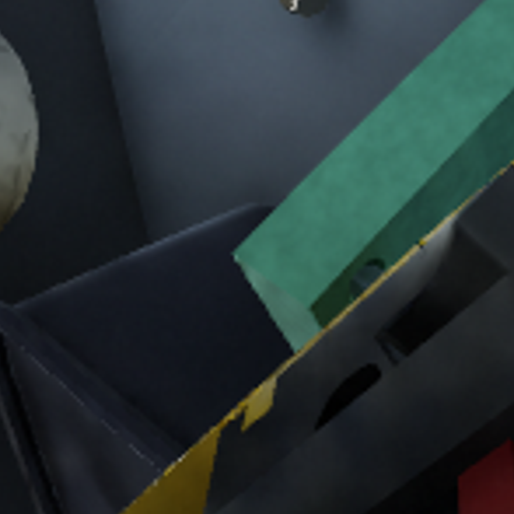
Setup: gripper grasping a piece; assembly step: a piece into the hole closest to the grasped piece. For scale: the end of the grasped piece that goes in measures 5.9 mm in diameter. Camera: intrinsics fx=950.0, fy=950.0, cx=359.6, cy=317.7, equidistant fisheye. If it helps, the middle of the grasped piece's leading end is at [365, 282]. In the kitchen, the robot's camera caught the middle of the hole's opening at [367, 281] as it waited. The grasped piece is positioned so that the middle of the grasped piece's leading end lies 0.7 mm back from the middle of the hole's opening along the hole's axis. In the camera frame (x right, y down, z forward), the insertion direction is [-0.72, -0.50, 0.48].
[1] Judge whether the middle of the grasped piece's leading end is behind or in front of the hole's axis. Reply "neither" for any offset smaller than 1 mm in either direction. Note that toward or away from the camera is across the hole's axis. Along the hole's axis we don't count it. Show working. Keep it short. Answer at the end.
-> Leading end at [365, 282], hole at [367, 281]
Gap along the axis ≈ 0.7 mm
Pushed straight in, it lands at [361, 280]
Its miss has a component of 5.9 px toward the viewer
Scale that way ≈ 3.31 px/mm
Offset = 5.9 / 3.31 = 1.8 mm
Answer: In front
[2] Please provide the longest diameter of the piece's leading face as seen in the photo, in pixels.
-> 40
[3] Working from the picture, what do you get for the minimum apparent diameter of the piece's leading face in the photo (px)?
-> 25
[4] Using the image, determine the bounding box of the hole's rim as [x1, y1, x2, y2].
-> [349, 258, 385, 304]
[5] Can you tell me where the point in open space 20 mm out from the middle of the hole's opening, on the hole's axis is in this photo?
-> [470, 349]
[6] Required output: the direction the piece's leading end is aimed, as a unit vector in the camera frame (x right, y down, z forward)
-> [-0.63, -0.46, 0.63]
